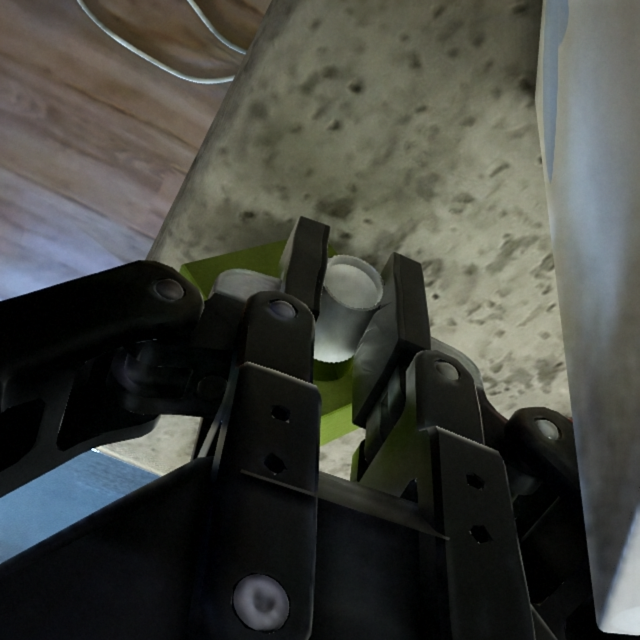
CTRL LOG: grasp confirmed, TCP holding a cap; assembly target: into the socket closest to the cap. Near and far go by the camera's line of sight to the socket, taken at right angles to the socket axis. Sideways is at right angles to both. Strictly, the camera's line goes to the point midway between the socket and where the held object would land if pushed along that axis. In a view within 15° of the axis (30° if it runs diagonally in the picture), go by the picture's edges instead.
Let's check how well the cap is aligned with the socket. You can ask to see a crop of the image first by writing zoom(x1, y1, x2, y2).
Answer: zoom(210, 240, 400, 430)
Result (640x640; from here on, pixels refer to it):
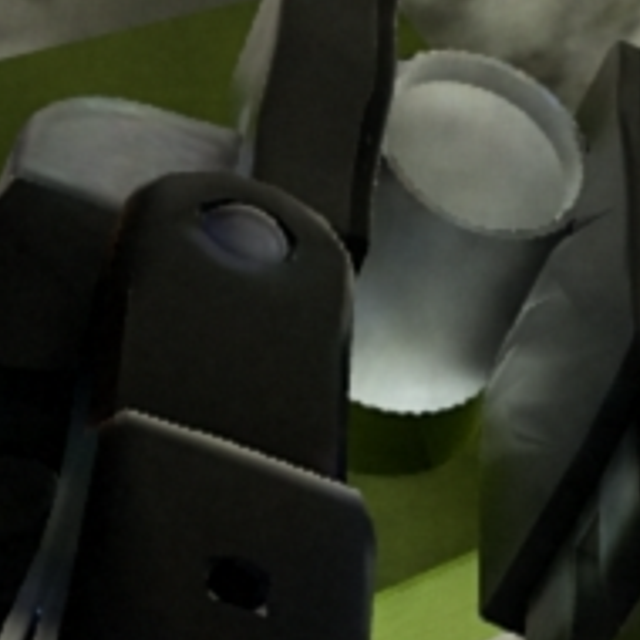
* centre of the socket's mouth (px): [353, 359]
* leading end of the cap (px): [380, 303]
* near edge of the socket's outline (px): [298, 454]
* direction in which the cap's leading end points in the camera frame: [-0.34, 0.56, 0.75]
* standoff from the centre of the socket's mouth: 8.9 mm
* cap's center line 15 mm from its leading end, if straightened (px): [463, 158]
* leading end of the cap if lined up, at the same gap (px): [397, 281]

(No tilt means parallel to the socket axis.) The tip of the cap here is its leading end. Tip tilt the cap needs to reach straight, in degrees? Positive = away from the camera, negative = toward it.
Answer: -4°

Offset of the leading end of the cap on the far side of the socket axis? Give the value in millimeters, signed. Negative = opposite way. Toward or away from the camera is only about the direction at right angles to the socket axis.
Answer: -2.6

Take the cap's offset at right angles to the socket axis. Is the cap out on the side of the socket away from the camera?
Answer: No
